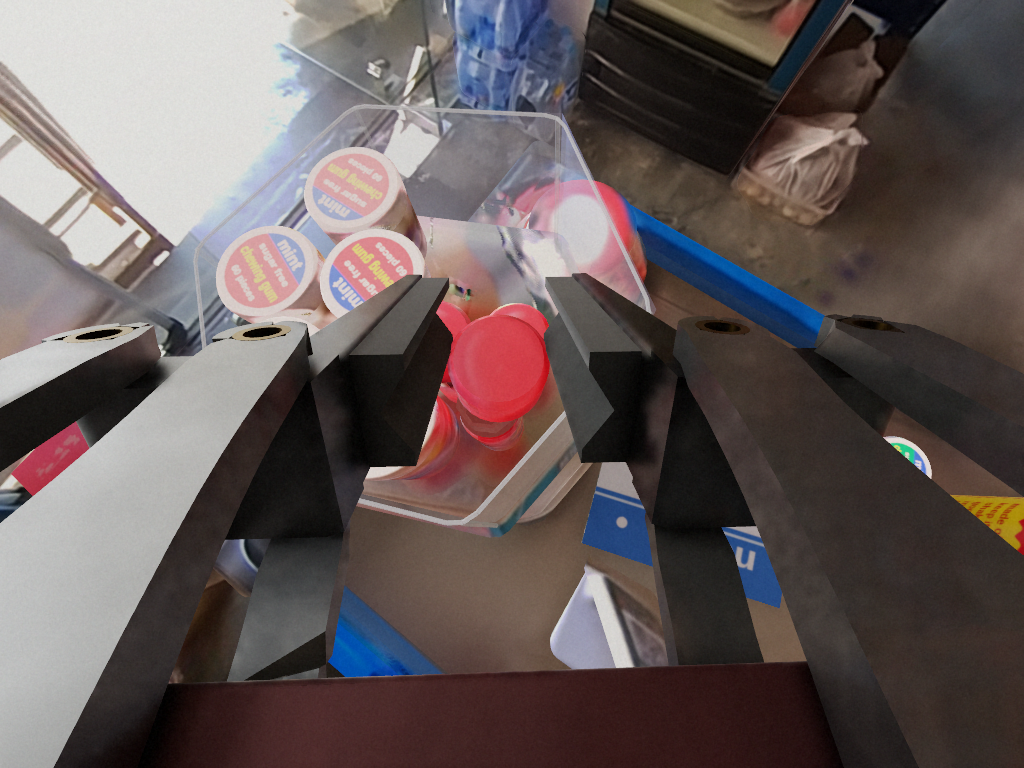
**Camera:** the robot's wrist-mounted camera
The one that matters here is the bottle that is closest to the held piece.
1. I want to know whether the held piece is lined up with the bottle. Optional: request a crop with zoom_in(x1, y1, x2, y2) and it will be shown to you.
zoom_in(420, 350, 570, 500)
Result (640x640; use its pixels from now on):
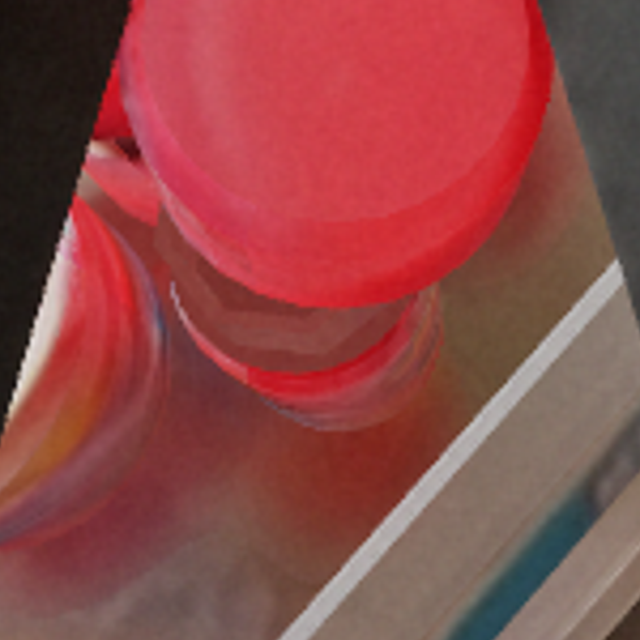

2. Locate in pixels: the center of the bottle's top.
(276, 211)

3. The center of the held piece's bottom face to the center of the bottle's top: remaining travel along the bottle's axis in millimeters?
Can't tell exactly from nearly end-on: probably 27 to 44 mm. A side view would settle it.

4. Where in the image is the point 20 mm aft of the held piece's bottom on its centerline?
(336, 30)

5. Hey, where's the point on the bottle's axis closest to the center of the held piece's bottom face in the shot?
(232, 129)

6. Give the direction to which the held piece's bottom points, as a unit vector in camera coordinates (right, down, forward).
[-0.03, 0.27, 0.96]

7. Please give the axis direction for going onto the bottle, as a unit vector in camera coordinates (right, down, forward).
[0.04, 0.23, 0.97]

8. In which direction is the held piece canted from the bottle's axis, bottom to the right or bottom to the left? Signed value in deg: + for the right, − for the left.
-4

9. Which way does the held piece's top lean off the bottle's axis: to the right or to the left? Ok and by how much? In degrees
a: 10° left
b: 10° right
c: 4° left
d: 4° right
d

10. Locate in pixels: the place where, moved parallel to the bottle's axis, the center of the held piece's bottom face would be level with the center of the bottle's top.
(361, 203)

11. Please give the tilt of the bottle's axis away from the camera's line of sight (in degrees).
13°

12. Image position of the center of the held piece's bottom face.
(337, 119)

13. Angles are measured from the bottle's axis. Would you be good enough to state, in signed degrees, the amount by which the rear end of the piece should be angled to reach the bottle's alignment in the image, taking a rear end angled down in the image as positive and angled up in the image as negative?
+3°

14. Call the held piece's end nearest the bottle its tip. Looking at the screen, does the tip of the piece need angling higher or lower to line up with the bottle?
Higher
